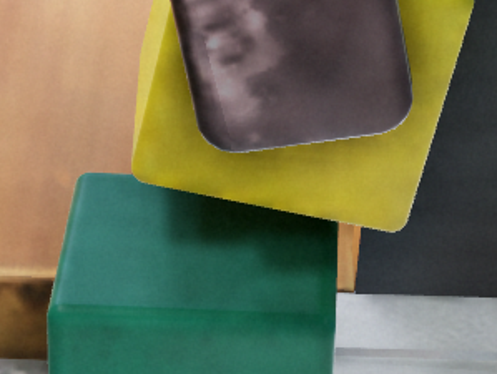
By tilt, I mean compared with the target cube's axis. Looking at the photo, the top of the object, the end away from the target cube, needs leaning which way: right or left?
left
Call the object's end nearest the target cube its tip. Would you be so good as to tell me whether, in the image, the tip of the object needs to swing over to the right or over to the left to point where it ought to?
It needs to swing 10° over to the right.
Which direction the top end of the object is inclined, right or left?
It is inclined to the right.
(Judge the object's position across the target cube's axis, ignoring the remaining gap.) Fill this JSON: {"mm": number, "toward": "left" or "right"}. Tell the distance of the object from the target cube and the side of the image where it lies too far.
{"mm": 6.5, "toward": "right"}
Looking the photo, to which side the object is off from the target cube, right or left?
Right
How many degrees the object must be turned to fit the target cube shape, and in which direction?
2° clockwise
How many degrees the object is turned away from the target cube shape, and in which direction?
2° counterclockwise
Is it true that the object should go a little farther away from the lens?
No
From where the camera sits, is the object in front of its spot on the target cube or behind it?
behind
